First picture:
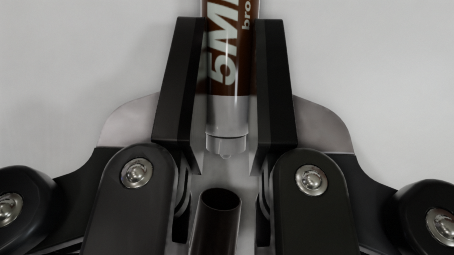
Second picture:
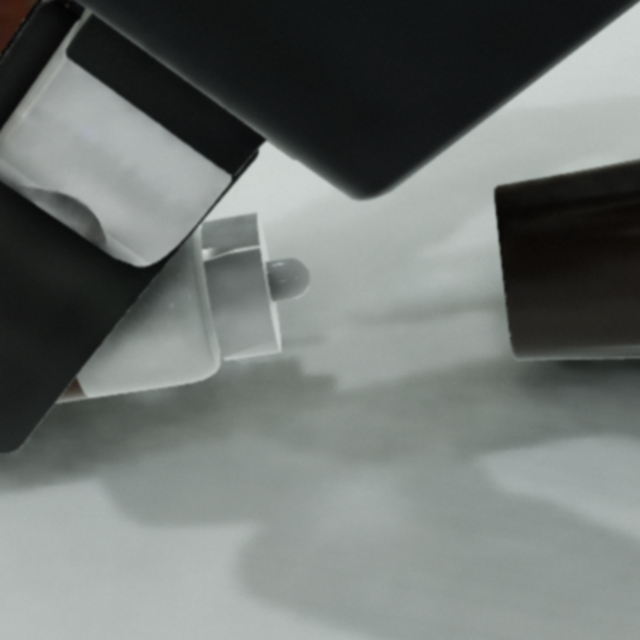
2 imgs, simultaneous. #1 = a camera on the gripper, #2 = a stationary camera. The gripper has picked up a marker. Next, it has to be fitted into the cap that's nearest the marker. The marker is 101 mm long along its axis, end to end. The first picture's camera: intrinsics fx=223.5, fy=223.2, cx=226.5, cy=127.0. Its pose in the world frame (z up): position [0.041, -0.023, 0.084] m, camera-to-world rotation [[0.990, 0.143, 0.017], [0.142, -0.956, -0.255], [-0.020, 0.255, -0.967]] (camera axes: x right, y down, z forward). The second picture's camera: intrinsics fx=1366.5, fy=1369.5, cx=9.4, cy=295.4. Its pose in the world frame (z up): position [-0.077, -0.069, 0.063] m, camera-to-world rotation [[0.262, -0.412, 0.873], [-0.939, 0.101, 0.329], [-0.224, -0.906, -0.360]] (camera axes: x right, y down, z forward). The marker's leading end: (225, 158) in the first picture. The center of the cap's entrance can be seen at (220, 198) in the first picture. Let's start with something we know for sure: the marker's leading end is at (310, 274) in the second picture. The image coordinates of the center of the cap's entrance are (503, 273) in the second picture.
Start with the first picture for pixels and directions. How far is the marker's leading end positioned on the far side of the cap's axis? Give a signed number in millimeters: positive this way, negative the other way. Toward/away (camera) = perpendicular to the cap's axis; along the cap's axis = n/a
-2
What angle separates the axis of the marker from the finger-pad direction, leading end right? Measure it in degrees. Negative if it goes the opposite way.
0
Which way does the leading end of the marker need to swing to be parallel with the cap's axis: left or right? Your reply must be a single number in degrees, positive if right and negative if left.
-7
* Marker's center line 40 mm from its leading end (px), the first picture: (229, 34)
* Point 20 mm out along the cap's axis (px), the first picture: (228, 148)
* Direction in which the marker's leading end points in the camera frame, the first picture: [-0.03, 0.97, 0.24]
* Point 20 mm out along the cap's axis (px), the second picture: (282, 296)
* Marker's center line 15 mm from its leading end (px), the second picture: (153, 300)
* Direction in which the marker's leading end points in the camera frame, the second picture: [0.96, -0.16, -0.23]
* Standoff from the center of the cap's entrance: 17 mm
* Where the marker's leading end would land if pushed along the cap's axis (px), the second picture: (501, 254)
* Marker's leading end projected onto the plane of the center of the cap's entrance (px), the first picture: (219, 201)
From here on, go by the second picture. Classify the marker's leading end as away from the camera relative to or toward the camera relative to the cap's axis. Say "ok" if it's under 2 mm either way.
ok
